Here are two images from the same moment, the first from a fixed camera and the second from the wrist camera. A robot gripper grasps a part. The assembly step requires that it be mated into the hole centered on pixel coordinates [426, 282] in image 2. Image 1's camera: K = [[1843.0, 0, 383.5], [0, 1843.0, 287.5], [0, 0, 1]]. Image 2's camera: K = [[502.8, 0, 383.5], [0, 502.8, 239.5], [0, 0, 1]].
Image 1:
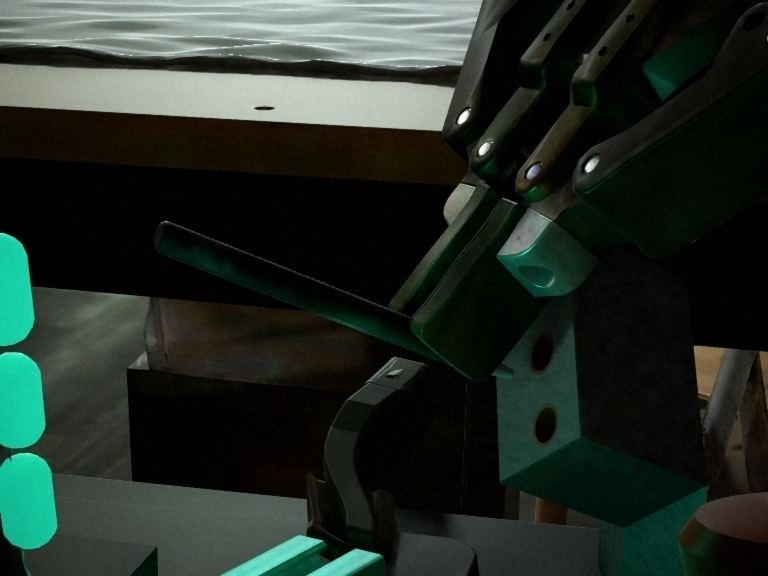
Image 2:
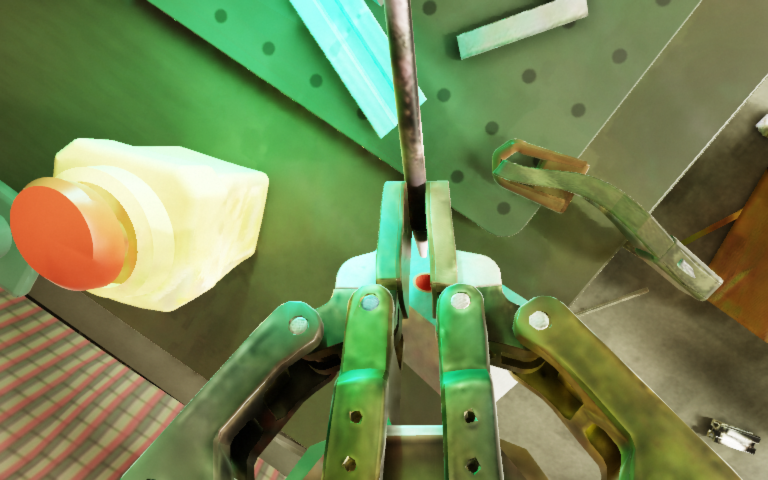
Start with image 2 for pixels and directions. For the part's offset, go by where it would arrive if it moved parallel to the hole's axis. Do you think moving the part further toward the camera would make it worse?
No
